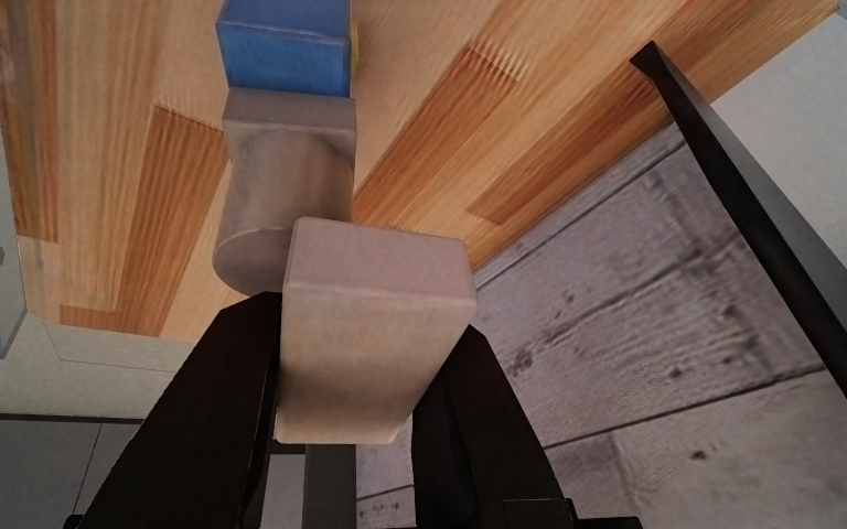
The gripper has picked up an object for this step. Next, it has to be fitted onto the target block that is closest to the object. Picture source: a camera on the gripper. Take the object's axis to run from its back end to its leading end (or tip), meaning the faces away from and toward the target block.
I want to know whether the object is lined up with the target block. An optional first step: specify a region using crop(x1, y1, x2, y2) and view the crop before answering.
crop(170, 60, 560, 450)
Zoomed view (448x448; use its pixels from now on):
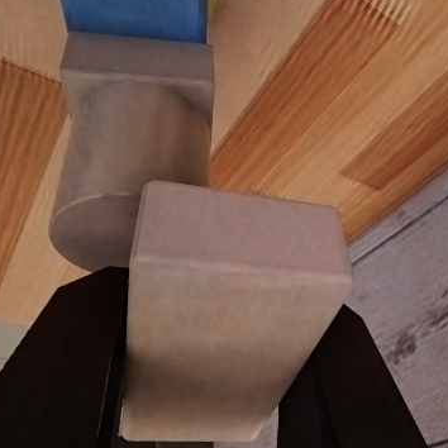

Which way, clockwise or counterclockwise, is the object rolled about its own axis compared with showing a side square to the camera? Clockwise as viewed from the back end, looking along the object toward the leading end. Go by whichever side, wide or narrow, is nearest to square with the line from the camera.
clockwise

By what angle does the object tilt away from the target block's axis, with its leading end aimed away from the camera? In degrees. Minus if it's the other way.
7

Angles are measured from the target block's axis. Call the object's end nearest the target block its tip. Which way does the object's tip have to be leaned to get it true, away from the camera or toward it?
Toward

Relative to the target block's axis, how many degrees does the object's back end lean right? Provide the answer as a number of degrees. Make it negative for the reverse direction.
-3

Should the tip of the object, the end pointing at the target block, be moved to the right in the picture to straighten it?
No

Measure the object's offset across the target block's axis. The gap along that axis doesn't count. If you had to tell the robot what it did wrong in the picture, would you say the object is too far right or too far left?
I'd say it's too far right.

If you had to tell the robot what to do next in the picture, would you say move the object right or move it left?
I'd say move it left.

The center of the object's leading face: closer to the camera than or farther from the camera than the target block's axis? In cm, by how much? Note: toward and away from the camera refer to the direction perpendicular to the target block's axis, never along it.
farther, 0.40 cm

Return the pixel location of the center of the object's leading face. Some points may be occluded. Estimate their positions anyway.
[215, 304]

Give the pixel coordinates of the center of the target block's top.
[133, 243]

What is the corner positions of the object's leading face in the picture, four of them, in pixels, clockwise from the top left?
[144, 172], [342, 202], [254, 377], [131, 372]

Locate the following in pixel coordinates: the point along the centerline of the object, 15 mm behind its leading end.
[213, 379]

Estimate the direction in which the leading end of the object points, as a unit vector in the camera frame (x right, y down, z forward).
[-0.08, -0.75, 0.66]

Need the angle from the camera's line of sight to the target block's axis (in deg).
57°

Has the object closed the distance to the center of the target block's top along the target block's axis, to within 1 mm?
no

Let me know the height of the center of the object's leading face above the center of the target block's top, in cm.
1.07 cm

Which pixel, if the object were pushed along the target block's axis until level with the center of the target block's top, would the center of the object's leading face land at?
[214, 256]
